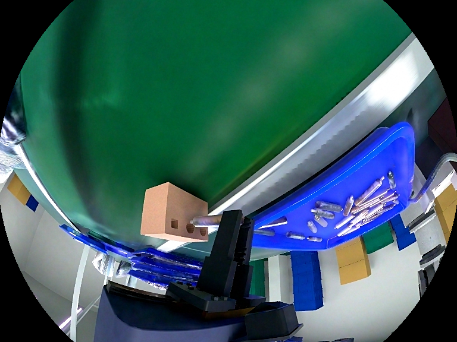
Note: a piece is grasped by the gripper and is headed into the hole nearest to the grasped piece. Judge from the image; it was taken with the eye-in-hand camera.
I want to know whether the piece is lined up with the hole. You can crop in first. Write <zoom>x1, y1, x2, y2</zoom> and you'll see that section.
<zoom>140, 180, 240, 280</zoom>
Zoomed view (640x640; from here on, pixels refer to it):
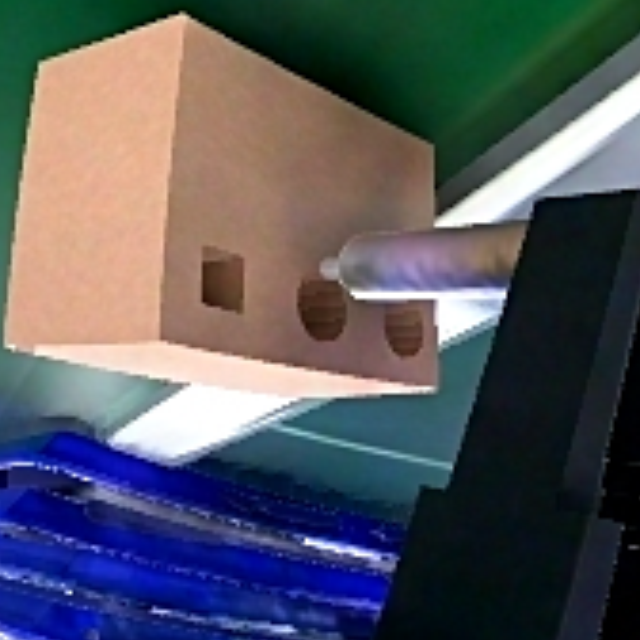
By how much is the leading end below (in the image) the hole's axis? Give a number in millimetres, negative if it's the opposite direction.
-6.2
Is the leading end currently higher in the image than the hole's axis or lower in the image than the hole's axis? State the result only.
higher
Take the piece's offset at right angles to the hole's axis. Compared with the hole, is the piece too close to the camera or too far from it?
Too far
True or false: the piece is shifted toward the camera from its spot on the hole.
False
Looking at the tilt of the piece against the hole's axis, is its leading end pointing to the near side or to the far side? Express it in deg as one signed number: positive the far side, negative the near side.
+15
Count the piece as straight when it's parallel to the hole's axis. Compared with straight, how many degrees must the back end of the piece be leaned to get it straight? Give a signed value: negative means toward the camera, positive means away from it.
+15°
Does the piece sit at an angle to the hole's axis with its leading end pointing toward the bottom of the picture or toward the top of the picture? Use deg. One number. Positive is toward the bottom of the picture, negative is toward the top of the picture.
-4
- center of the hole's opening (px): (322, 305)
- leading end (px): (326, 268)
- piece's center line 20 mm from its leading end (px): (405, 265)
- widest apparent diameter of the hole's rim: 76 px
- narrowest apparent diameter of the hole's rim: 48 px
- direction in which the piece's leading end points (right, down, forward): [-0.77, 0.25, 0.59]
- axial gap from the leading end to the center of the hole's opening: 0.5 mm
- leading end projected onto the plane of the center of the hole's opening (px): (324, 268)
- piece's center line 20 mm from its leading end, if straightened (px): (425, 254)
